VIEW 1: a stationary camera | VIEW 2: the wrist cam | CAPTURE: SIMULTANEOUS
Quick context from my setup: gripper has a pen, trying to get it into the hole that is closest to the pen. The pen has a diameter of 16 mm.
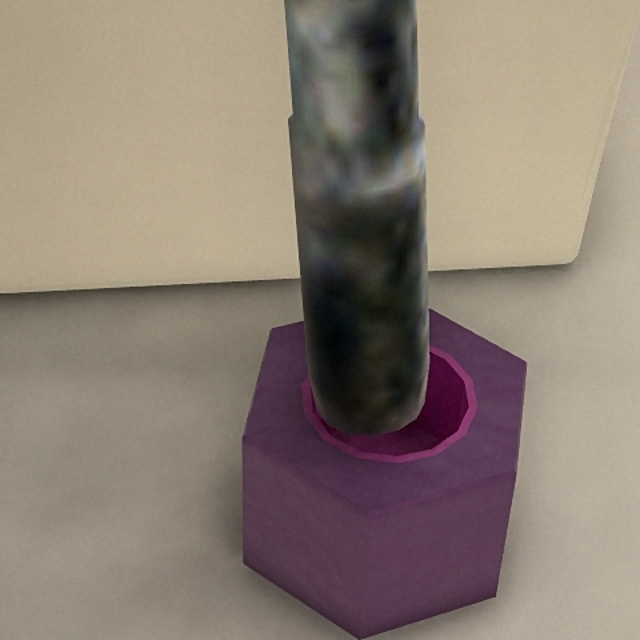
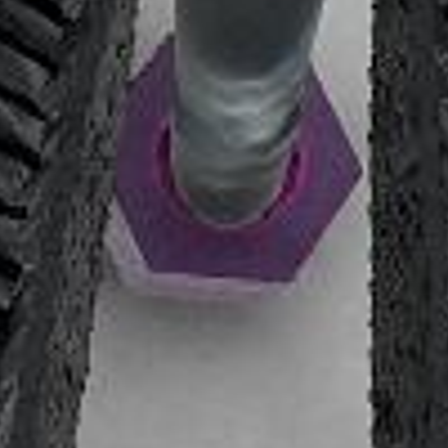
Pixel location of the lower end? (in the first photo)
(370, 406)
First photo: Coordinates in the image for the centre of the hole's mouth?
(389, 396)
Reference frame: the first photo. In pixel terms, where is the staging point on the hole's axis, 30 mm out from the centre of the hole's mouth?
(403, 223)
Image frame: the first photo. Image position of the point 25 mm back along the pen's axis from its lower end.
(362, 248)
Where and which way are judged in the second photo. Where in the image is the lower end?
(227, 181)
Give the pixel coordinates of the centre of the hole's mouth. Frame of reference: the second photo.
(229, 156)
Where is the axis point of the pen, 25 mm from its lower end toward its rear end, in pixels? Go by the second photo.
(233, 132)
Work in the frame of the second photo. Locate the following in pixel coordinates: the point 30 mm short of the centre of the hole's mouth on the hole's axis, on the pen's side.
(269, 105)
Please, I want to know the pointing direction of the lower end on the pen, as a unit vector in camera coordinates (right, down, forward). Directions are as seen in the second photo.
[-0.14, 0.34, 0.93]
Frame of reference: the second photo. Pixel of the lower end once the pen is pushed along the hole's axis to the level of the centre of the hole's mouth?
(226, 183)
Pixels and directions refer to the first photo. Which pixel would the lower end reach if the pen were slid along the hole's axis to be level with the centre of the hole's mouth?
(369, 412)
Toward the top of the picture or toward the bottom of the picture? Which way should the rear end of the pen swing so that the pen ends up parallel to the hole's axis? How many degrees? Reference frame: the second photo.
3° down
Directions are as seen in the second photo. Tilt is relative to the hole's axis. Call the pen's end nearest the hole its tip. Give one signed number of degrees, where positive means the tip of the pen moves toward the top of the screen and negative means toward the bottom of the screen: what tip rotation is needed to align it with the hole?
3
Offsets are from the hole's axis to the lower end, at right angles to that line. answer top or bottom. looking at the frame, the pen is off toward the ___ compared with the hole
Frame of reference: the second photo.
bottom
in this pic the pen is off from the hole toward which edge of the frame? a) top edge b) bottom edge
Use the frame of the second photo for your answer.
b
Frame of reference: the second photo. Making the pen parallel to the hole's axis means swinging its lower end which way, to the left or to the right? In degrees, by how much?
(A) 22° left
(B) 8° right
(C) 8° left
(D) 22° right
C
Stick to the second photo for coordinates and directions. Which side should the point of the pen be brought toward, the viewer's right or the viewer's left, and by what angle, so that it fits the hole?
The viewer's left, 8°
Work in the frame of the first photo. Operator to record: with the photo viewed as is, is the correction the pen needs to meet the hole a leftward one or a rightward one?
Rightward
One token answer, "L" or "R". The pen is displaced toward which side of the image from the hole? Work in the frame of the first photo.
L
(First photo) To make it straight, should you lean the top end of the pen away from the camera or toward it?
toward
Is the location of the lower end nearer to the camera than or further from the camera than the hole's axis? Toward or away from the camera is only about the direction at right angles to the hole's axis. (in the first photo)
Nearer
